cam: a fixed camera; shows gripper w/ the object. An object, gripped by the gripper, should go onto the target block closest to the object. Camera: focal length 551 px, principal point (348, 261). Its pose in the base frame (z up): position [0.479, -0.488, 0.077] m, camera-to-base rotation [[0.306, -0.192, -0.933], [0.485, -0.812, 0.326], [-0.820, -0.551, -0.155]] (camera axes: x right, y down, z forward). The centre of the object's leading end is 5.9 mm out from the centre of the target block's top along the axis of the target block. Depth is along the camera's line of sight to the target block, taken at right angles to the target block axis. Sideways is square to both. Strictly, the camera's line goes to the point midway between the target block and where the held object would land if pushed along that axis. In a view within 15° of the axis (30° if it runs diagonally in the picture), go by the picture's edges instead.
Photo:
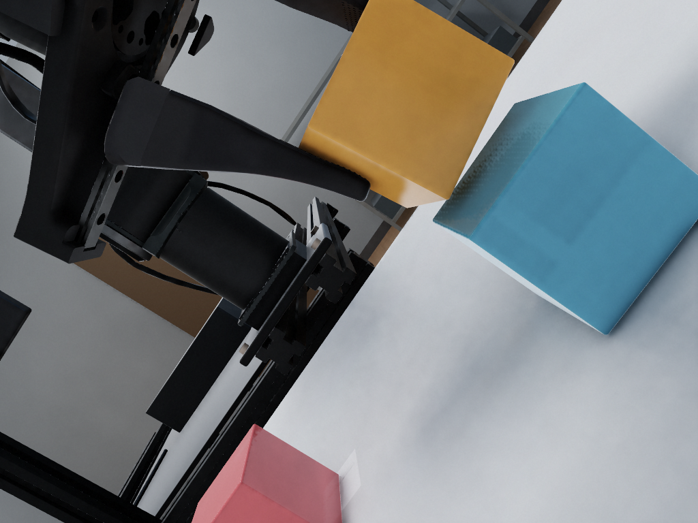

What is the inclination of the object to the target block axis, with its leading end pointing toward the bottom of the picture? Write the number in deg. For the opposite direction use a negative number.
-7.3

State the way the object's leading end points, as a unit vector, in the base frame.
[0.04, 0.13, -0.99]

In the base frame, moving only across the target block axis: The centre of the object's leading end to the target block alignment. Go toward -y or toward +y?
-y

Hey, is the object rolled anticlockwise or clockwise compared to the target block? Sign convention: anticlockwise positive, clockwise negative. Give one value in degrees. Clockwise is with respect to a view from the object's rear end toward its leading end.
9.4

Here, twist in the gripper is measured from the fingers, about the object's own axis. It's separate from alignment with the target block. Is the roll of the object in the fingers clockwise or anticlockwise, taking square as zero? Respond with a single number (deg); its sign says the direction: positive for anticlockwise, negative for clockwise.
9.9

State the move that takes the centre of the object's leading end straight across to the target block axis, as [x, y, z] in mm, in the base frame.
[20.8, -12.4, 0.0]

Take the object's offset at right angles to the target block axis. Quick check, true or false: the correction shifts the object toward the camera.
True

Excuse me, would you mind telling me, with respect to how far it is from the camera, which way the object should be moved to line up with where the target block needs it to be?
Nearer the camera

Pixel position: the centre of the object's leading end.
(455, 143)

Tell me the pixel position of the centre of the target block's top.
(494, 161)

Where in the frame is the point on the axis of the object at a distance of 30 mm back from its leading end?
(364, 92)

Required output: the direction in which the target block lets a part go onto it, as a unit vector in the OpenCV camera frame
[0.82, 0.55, 0.16]

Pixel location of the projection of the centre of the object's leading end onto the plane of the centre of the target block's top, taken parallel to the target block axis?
(472, 155)
